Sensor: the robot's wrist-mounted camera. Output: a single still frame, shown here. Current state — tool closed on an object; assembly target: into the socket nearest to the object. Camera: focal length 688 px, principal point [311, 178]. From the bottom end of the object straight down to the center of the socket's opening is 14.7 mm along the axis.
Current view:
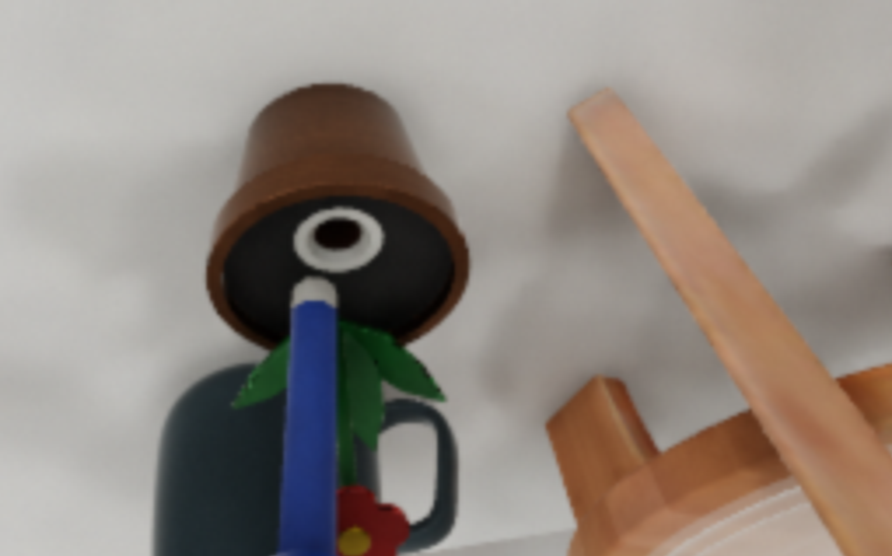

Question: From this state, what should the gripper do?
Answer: Swing the object's rear end 4 deg to the right and 4 deg toward the viewer, pivoting on its leading end. Shift the object 6 mm to the right. Then slide it straight in.
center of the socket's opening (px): [338, 241]
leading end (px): [315, 288]
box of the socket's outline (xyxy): [308, 219, 368, 262]
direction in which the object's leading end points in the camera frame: [0.03, -0.70, 0.71]
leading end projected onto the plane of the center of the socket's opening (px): [312, 243]
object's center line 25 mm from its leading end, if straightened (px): [320, 381]
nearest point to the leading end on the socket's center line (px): [342, 285]
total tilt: 6 deg
